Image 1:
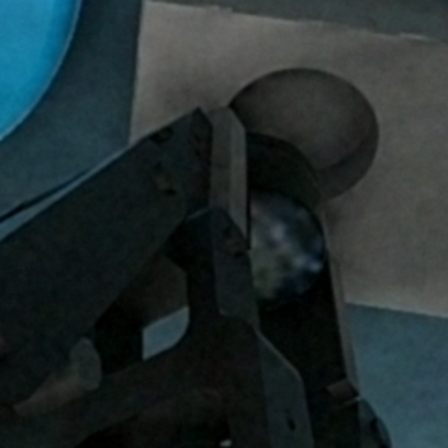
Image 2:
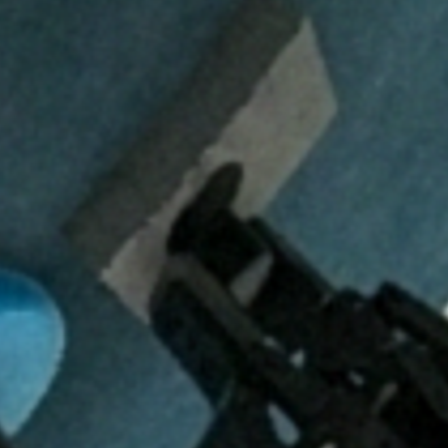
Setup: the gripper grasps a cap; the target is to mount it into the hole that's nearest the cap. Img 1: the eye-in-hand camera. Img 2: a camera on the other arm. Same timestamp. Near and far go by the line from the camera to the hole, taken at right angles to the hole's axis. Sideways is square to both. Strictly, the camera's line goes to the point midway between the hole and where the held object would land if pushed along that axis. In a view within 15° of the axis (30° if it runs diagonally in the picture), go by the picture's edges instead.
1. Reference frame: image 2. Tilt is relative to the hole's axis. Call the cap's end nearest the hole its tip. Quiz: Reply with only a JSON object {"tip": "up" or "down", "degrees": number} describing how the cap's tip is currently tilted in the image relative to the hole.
{"tip": "down", "degrees": 2}
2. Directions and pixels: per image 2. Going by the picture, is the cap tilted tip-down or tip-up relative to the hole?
tip-down
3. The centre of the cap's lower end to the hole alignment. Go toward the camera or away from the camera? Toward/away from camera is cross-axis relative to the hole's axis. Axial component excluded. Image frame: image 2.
toward
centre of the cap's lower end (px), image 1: [247, 192]
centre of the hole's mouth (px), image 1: [296, 139]
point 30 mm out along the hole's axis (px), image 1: [295, 236]
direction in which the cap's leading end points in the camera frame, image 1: [0.04, -0.42, 0.91]
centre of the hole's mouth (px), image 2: [205, 211]
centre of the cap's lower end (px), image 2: [198, 250]
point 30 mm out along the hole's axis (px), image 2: [268, 287]
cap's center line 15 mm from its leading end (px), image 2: [229, 285]
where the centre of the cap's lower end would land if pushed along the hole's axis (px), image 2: [195, 246]
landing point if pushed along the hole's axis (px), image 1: [248, 187]
